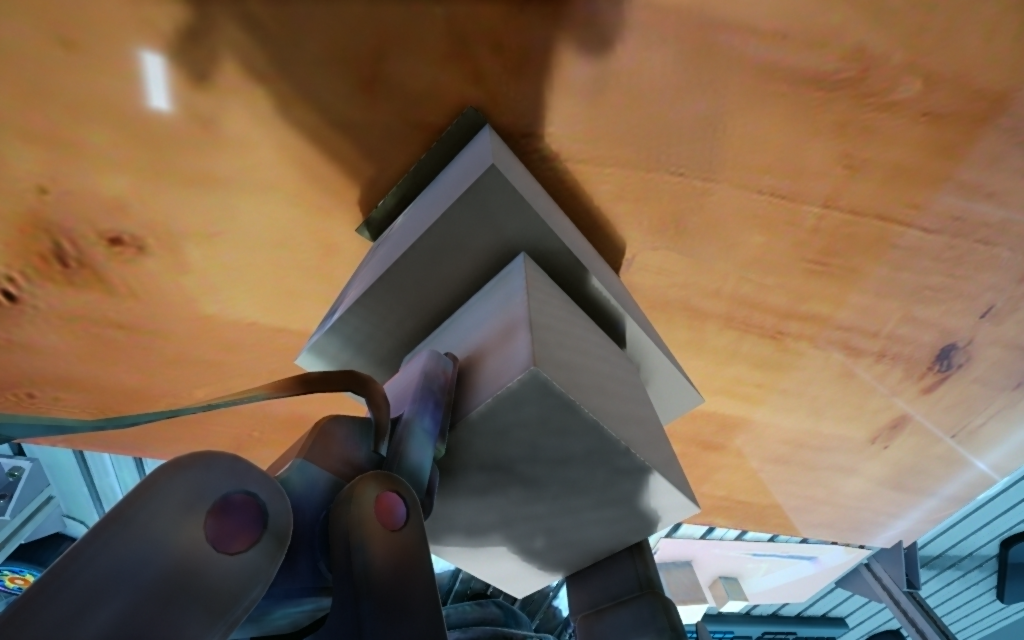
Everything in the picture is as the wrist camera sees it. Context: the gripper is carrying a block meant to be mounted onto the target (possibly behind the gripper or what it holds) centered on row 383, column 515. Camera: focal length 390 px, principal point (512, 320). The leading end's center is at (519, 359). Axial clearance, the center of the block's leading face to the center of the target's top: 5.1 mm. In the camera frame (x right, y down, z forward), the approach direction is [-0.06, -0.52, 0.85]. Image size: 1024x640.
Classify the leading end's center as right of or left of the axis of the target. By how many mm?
right, 2 mm
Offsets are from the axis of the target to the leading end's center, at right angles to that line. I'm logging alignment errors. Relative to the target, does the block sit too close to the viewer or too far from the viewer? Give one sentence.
It sits too close to the viewer.
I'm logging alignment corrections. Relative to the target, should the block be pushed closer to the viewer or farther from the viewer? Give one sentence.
It should be pushed farther from the viewer.
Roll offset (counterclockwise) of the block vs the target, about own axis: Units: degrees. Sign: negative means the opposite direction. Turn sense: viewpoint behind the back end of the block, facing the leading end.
+1
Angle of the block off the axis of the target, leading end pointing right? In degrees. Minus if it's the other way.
+3
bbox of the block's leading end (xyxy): [403, 250, 633, 440]
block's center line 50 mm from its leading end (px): (523, 478)
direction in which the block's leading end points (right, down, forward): [-0.01, -0.51, 0.86]
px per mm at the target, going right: 2.5
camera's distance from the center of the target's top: 15.5 cm
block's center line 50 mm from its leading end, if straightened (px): (534, 480)
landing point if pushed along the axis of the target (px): (517, 351)
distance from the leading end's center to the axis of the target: 16 mm
